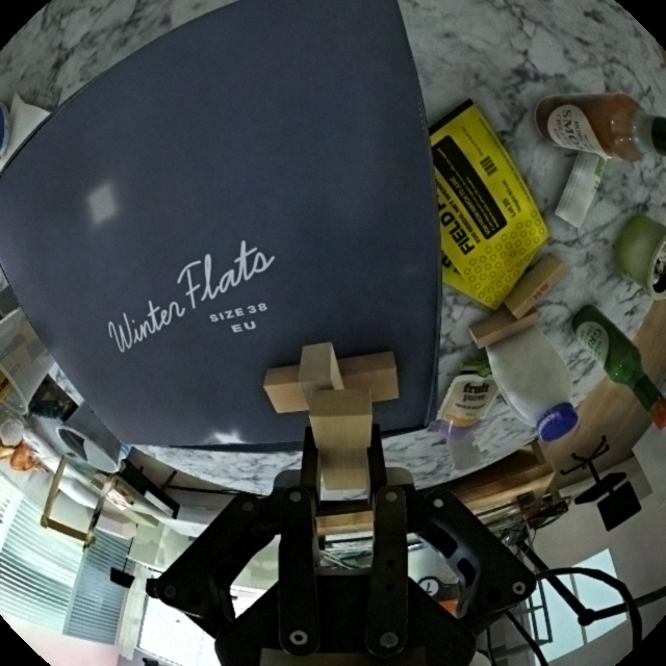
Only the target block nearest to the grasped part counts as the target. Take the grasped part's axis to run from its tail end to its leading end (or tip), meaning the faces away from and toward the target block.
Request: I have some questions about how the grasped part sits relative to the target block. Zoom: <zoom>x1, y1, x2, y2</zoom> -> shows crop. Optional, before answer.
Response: <zoom>280, 320, 450, 490</zoom>
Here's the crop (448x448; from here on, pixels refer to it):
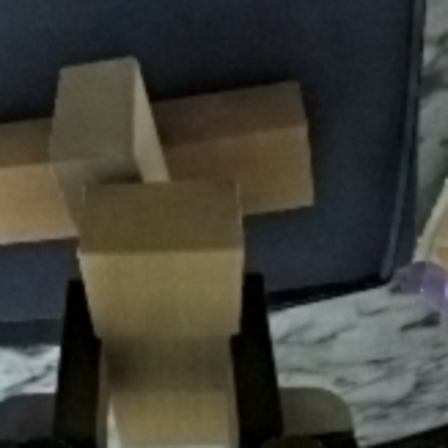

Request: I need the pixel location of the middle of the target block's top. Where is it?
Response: (138, 289)

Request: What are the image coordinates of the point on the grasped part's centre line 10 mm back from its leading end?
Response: (169, 349)

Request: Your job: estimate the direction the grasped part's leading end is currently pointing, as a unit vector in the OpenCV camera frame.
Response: [0.01, -0.60, 0.80]

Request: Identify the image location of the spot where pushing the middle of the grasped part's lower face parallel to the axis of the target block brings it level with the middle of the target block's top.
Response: (168, 302)

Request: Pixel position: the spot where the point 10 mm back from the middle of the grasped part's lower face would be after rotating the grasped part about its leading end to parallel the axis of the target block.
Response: (169, 349)

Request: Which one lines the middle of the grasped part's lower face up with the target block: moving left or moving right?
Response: Left

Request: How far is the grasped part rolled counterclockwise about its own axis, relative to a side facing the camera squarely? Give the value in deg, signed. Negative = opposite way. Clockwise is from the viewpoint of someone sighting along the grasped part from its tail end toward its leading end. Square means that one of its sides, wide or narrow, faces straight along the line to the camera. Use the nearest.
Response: 2

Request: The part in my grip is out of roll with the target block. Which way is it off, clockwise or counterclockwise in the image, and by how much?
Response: Clockwise, by 8°.

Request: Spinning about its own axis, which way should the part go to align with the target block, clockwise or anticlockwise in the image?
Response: It should go anticlockwise.

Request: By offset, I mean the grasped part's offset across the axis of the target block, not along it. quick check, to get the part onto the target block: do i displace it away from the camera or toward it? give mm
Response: toward the camera, 4.4 mm

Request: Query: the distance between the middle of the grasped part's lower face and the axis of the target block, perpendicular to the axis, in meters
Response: 0.0075 m
